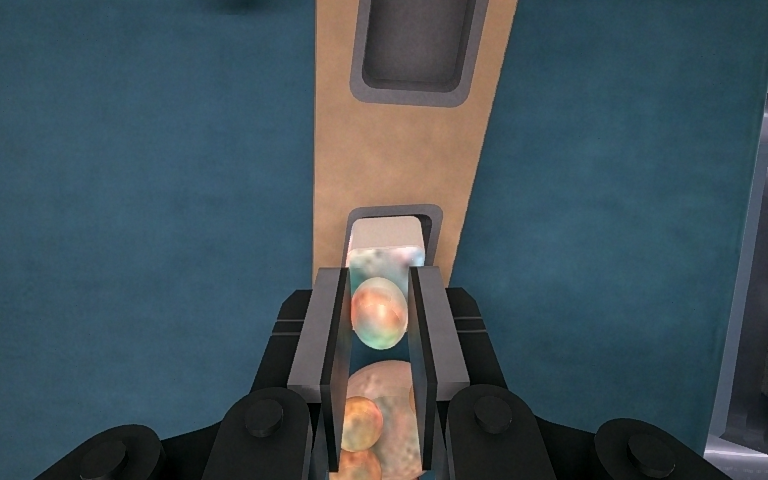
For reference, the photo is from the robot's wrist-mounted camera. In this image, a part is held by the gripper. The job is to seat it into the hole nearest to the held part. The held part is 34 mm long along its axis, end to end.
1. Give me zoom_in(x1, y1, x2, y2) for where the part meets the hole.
zoom_in(240, 110, 520, 390)
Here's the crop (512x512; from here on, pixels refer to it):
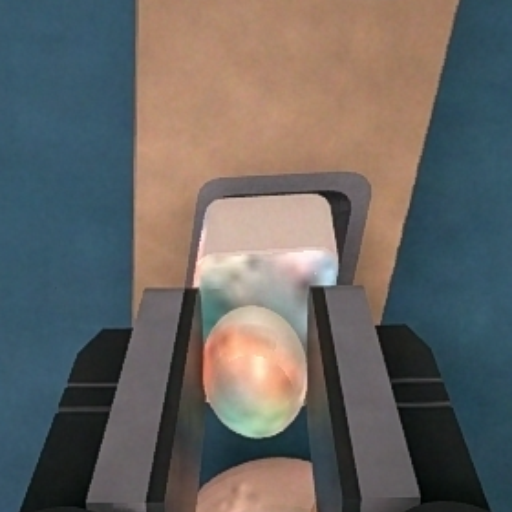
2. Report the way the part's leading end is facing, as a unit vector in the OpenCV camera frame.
[0.01, -0.48, 0.88]
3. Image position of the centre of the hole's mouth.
(269, 266)
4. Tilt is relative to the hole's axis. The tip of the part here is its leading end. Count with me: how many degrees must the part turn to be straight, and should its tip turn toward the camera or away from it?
4.4 degrees, toward the camera.
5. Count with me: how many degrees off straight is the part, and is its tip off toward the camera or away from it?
4.4 degrees, away from the camera.
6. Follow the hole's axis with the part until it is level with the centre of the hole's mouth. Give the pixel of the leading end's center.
(257, 252)
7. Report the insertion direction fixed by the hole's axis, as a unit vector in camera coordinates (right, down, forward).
[0.01, -0.55, 0.84]
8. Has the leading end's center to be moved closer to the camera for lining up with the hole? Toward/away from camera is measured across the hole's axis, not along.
no
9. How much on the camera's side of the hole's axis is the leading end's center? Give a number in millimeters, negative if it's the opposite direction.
2.9
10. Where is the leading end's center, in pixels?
(257, 264)
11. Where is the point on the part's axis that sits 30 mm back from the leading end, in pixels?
(253, 380)
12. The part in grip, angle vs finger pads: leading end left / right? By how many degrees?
right, 1.0°
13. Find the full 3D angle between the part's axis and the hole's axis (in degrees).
4.4°
